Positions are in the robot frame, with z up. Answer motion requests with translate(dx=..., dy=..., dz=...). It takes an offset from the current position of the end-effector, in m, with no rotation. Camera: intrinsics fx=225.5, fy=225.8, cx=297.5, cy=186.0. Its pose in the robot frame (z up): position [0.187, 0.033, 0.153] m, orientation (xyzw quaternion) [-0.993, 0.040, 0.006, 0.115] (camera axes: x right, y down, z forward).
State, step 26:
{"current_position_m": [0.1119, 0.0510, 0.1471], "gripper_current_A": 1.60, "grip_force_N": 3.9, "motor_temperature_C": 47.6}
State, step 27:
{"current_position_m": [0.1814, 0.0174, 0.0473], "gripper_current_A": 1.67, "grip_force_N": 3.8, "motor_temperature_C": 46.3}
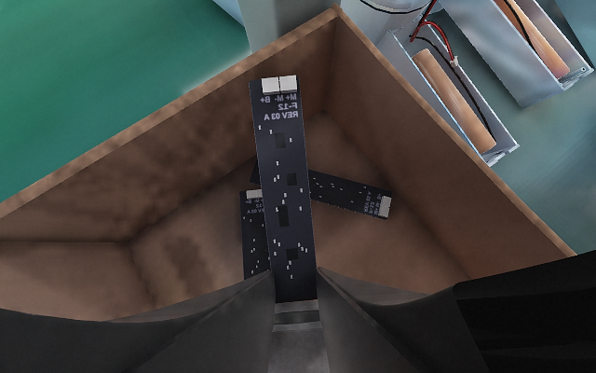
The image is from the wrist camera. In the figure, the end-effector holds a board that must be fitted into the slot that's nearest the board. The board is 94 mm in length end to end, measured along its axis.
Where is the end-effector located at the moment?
[0.1814, 0.0174, 0.0473]
